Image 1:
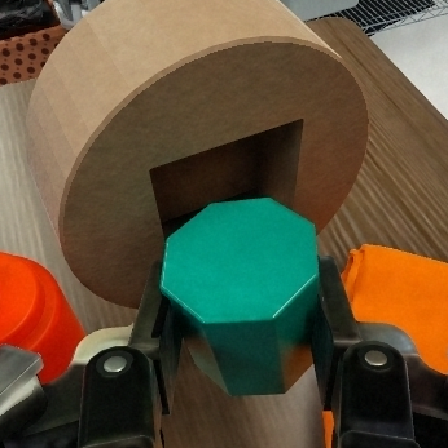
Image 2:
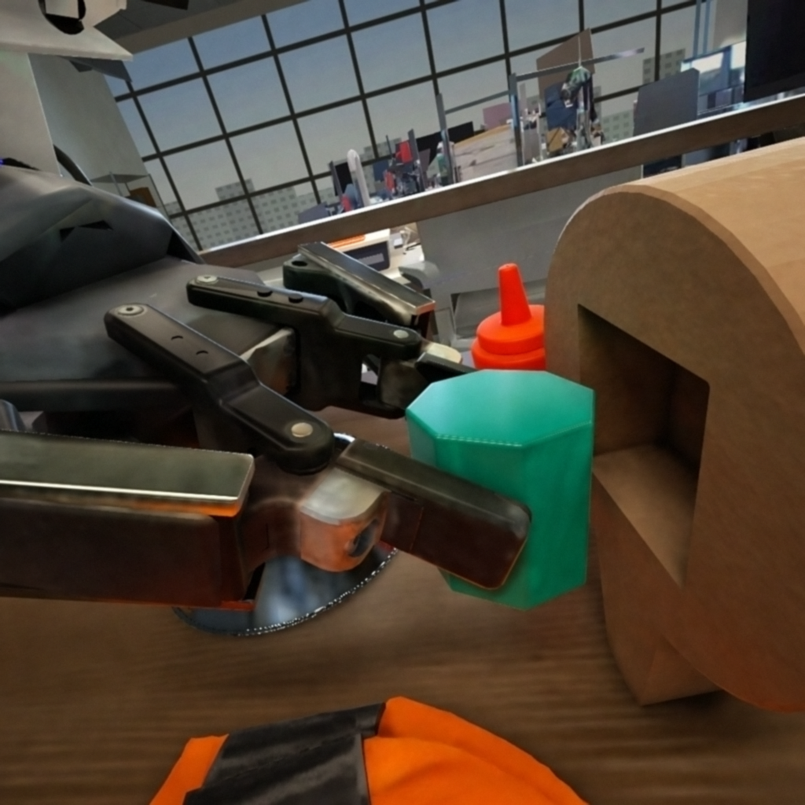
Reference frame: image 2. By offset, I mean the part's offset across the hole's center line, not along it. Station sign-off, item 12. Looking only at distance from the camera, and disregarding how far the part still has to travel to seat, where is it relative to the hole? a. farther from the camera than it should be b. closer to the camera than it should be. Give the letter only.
a
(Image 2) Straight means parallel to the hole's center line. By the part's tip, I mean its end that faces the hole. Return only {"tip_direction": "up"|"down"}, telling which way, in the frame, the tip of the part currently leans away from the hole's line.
{"tip_direction": "down"}
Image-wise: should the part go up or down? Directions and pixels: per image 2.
Up
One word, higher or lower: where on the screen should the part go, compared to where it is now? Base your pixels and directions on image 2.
higher
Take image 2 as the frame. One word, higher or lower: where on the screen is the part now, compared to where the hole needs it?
lower
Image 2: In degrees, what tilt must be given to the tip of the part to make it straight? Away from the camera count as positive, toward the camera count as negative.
+18°
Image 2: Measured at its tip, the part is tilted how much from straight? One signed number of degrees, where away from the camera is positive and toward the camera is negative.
-18°
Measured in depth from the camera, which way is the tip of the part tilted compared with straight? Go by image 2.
Toward the camera
